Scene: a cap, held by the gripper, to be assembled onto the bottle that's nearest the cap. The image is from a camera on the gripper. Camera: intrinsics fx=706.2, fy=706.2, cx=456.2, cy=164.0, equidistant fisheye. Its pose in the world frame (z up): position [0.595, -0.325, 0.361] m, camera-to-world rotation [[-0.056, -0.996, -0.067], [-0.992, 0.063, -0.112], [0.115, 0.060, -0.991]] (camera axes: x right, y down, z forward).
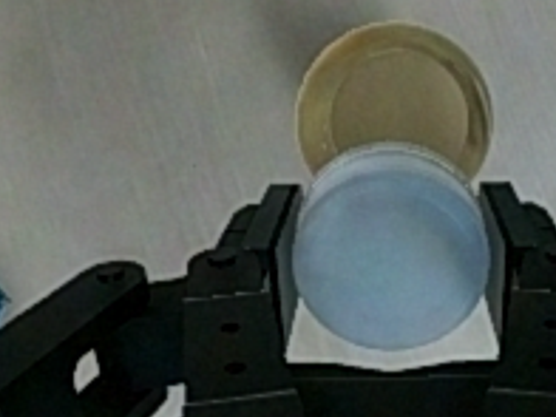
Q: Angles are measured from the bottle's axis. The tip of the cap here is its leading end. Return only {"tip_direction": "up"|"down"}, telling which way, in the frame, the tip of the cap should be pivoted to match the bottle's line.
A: {"tip_direction": "down"}
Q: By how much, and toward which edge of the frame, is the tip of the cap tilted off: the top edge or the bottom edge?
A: 14° toward the top edge
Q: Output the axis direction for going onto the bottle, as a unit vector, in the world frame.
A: [0.00, 0.00, -1.00]
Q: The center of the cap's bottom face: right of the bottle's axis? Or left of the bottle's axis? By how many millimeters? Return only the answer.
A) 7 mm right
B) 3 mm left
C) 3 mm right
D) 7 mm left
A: B
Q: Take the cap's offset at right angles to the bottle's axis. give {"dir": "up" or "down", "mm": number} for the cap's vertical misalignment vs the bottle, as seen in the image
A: {"dir": "down", "mm": 24}
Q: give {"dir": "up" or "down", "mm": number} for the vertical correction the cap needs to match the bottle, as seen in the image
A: {"dir": "up", "mm": 24}
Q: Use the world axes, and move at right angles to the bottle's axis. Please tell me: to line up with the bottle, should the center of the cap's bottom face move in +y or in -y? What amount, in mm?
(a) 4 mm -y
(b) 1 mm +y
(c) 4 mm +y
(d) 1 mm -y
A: a
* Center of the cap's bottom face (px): x=390, y=230
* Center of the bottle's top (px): x=399, y=120
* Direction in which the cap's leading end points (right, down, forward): [-0.10, -0.30, 0.95]
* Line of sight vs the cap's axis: 23°
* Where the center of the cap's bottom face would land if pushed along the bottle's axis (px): x=388, y=215
